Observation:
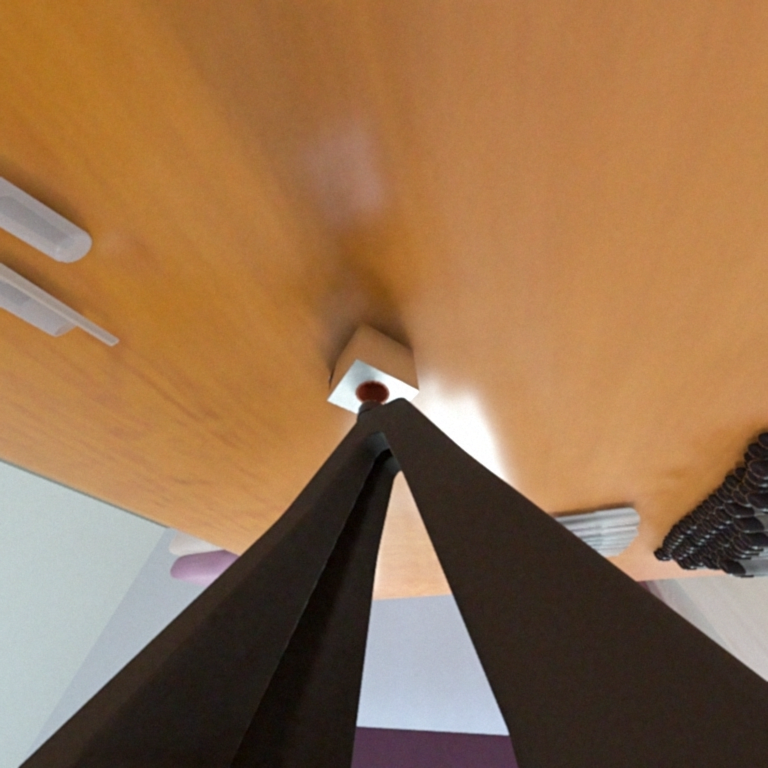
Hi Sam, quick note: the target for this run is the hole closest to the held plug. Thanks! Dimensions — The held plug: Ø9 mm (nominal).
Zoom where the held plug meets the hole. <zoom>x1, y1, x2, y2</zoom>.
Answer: <zoom>320, 350, 420, 450</zoom>
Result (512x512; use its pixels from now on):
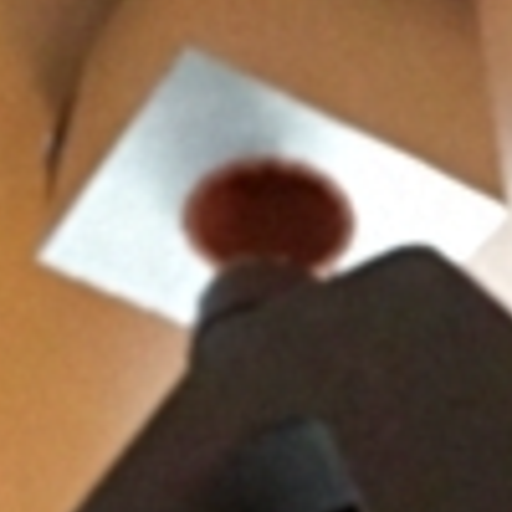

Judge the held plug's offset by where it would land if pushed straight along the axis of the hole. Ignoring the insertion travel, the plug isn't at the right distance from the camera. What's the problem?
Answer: It's too far from the camera.

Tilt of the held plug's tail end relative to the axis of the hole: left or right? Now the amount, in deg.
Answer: 1° left

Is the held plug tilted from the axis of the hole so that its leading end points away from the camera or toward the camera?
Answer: away

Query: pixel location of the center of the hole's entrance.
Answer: (269, 224)

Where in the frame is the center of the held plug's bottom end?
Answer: (265, 306)

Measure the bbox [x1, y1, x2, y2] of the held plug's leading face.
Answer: [194, 247, 336, 362]

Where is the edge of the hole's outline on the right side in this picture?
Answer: (347, 228)

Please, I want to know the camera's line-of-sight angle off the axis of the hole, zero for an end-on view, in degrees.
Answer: 43

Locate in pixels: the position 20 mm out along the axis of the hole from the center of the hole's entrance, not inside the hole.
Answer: (255, 488)

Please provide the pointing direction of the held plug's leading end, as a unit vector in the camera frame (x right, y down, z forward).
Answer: [0.00, -0.51, 0.86]

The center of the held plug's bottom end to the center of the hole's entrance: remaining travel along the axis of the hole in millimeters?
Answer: 3.3 mm

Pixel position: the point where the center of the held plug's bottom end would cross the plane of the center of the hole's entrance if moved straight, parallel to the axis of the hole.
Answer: (267, 269)
